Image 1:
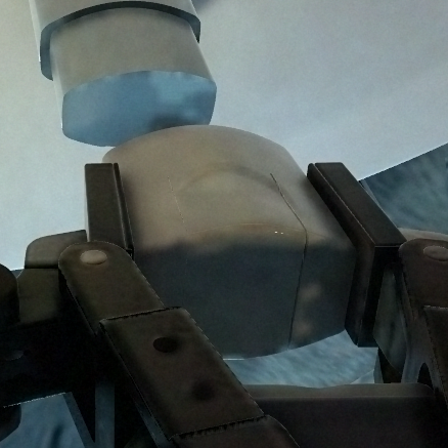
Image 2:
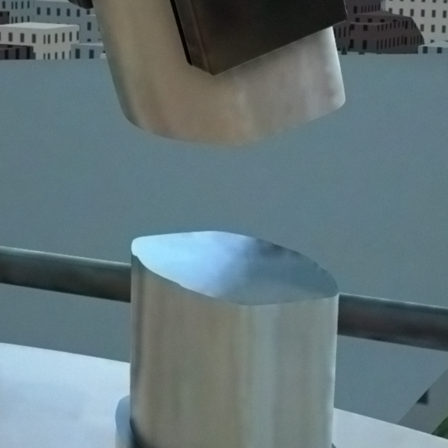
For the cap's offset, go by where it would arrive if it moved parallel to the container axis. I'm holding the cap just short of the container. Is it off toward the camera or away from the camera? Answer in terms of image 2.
It's off away from the camera.

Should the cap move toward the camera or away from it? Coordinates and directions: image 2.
toward

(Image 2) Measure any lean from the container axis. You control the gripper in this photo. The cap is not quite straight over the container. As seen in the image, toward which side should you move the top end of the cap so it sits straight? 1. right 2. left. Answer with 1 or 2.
1

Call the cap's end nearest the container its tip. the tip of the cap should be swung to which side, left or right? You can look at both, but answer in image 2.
left

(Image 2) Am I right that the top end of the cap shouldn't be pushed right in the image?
No

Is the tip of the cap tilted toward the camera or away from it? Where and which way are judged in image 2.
away

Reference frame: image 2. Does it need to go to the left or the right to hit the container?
right

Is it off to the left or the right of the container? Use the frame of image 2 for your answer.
left

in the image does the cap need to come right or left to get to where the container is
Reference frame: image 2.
right
